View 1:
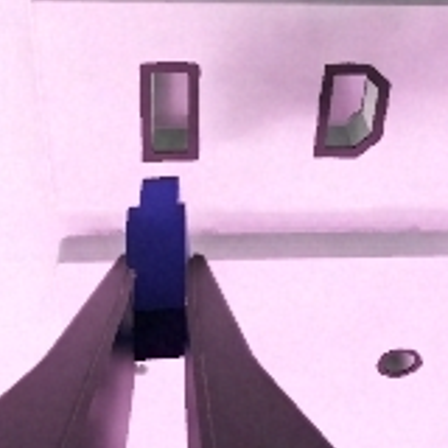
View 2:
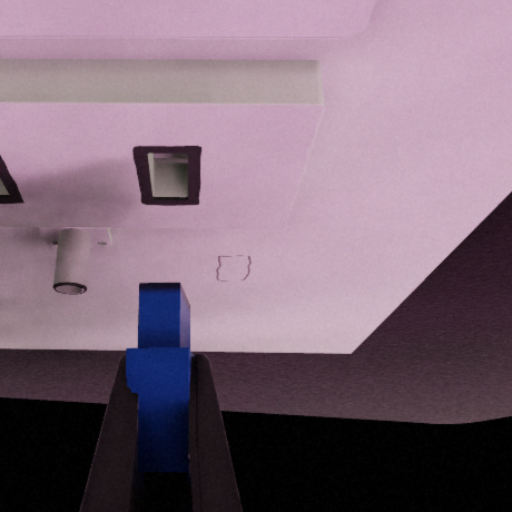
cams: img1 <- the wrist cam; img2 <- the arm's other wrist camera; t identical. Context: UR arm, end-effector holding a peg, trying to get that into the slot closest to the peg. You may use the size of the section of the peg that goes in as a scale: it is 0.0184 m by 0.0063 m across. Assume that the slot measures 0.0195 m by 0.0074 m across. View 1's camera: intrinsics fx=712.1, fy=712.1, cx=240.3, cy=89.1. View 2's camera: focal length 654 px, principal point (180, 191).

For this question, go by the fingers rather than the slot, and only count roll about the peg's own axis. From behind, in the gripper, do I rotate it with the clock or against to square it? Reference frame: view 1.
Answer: with
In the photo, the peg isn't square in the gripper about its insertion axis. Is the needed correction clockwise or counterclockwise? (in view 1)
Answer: Clockwise
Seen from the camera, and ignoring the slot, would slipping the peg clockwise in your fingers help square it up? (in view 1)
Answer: Yes
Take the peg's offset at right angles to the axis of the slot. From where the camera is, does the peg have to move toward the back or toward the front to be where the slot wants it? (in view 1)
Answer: front
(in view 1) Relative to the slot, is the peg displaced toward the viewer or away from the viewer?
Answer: Away from the viewer
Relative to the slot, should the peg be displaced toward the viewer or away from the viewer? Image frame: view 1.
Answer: Toward the viewer
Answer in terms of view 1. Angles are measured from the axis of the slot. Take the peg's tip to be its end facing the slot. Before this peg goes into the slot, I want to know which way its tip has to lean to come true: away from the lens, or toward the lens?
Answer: Toward the lens
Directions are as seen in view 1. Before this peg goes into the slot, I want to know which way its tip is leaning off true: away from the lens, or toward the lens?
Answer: Away from the lens
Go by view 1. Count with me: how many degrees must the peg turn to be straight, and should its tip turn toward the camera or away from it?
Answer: 5 degrees, toward the camera.
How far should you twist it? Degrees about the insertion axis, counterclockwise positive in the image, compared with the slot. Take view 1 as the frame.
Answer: -5
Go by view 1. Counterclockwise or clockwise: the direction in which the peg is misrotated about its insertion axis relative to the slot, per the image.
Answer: counterclockwise
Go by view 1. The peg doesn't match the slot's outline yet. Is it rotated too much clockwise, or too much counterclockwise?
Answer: It's rotated too much counterclockwise.
